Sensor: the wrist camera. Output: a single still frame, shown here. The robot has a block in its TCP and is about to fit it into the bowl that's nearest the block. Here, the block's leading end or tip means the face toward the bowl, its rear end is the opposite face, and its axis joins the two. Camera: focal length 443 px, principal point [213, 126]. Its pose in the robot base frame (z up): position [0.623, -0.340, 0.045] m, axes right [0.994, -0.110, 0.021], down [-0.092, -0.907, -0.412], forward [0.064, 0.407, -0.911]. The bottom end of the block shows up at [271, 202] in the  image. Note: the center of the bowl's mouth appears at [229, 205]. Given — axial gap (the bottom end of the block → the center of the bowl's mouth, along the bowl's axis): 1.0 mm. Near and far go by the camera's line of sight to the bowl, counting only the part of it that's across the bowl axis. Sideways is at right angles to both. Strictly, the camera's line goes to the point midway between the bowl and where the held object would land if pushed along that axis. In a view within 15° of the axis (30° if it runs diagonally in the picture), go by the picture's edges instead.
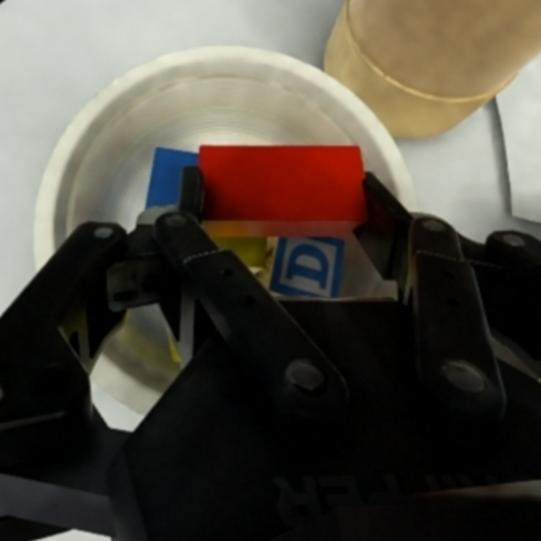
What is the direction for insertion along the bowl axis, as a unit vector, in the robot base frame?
[0.00, 0.00, -1.00]
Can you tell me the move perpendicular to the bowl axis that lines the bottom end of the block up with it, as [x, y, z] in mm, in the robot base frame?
[-17.0, 0.8, 0.0]
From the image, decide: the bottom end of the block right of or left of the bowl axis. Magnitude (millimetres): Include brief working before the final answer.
Leading end at [271, 202], bowl at [229, 205]
Gap along the axis ≈ 1.0 mm
Pushed straight in, it lands at [271, 203]
Its miss has a component of 38.3 px right
Scale that way ≈ 2.5 px/mm
Offset = 38.3 / 2.5 = 15.3 mm
Answer: right, 15.3 mm
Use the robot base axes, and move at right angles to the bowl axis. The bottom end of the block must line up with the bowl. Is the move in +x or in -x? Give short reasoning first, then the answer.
Move right ≈ -15.3 mm, along [0.88, -0.48, 0.00]
Move away from the camera ≈ -7.4 mm, along [0.48, 0.88, 0.00]
x: -15.3 × 0.88 + -7.4 × 0.48 = -17.0 mm
Answer: -x
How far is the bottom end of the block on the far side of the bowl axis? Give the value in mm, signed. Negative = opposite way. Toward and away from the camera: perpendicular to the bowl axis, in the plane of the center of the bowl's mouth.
+7.4
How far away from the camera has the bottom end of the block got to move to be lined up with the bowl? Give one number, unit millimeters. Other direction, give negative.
-7.4
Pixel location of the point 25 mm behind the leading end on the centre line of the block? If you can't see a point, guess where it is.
[282, 182]
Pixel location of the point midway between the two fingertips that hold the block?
[273, 185]
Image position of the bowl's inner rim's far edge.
[284, 69]
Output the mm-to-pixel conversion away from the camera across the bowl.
2.4
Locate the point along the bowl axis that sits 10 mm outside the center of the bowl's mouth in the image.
[230, 199]
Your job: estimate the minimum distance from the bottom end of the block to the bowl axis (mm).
17.0 mm
